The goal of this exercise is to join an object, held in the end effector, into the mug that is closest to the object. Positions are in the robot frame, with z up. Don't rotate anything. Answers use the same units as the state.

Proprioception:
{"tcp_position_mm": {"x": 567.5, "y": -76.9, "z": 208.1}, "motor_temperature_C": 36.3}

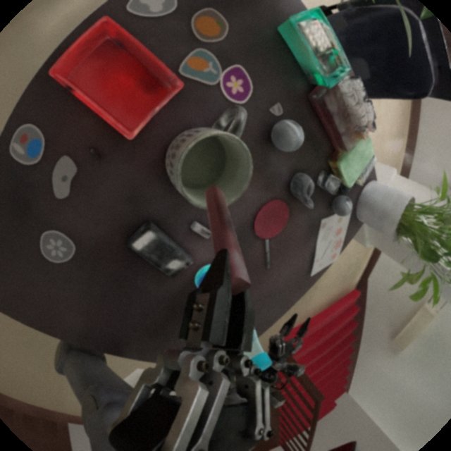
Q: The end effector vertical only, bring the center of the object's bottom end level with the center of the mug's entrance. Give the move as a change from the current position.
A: {"x": 0.0, "y": 0.0, "z": -33.9}
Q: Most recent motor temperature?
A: 36.3 C
